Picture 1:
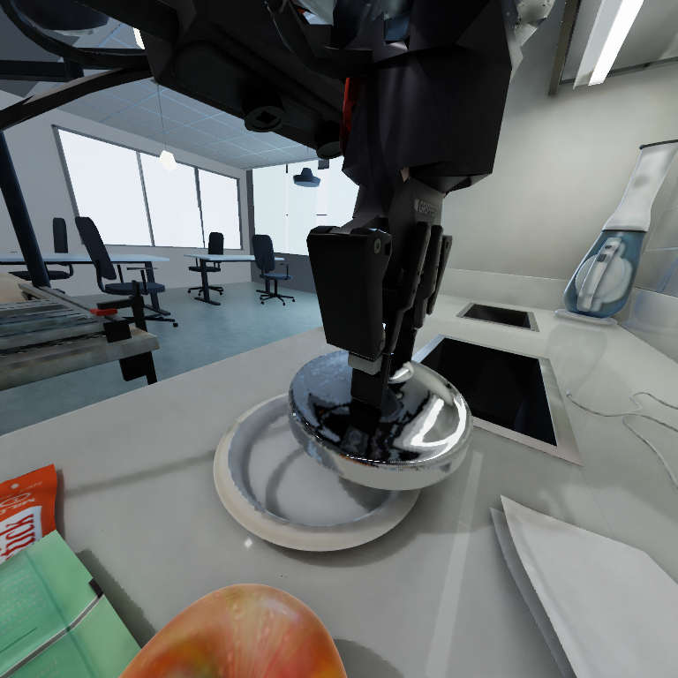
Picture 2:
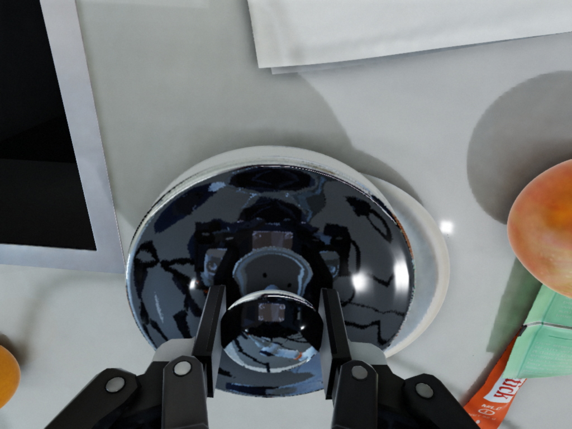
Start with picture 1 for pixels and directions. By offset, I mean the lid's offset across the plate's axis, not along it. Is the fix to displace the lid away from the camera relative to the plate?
No

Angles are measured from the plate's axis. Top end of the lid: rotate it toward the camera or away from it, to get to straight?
Away

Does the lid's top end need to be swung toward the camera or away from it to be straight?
The top end needs to be swung away from the camera.

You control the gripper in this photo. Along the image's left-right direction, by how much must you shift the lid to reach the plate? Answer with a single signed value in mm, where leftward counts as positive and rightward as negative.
+37.0 mm

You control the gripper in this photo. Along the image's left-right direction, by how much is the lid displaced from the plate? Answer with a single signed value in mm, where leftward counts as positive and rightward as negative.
-37.0 mm

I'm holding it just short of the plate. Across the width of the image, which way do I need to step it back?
To the left.

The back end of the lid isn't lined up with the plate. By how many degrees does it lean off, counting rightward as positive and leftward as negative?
+2.0°

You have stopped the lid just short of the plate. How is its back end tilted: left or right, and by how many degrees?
Right, 2.0°

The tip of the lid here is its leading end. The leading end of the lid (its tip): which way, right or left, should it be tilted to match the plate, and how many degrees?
Right, 2.0°
